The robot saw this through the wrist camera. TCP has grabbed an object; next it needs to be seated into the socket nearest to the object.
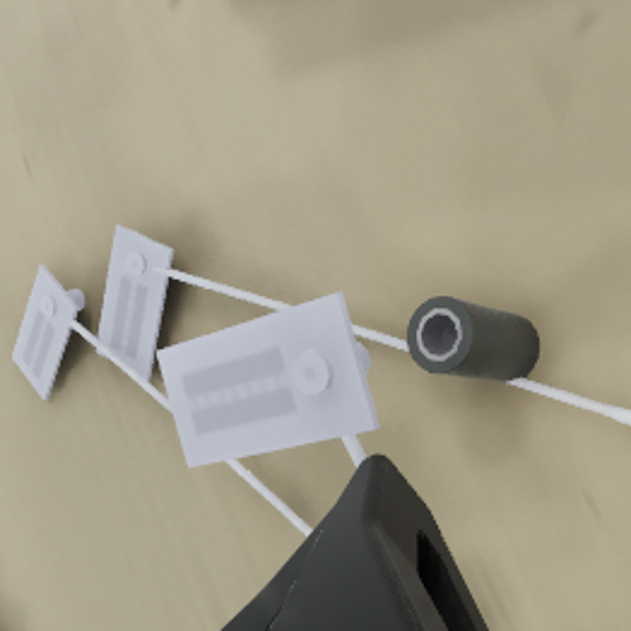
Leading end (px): (354, 360)
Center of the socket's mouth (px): (438, 334)
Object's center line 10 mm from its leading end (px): (317, 371)
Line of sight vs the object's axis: 35°
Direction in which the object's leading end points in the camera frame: [0.56, -0.10, 0.82]
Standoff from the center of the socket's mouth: 30 mm
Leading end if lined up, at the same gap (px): (340, 315)
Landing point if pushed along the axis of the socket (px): (452, 373)
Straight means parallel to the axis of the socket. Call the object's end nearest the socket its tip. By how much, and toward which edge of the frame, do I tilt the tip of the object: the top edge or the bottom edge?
13° toward the bottom edge
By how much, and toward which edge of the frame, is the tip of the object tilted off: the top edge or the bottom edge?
13° toward the top edge
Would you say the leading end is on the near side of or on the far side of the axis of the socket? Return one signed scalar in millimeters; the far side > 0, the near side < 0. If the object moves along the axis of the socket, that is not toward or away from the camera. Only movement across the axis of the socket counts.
-4
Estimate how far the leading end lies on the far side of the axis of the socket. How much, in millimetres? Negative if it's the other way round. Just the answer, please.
-4
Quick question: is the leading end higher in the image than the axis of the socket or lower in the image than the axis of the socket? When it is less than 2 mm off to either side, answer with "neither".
Lower
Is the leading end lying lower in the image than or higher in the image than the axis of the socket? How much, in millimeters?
Lower, 7 mm
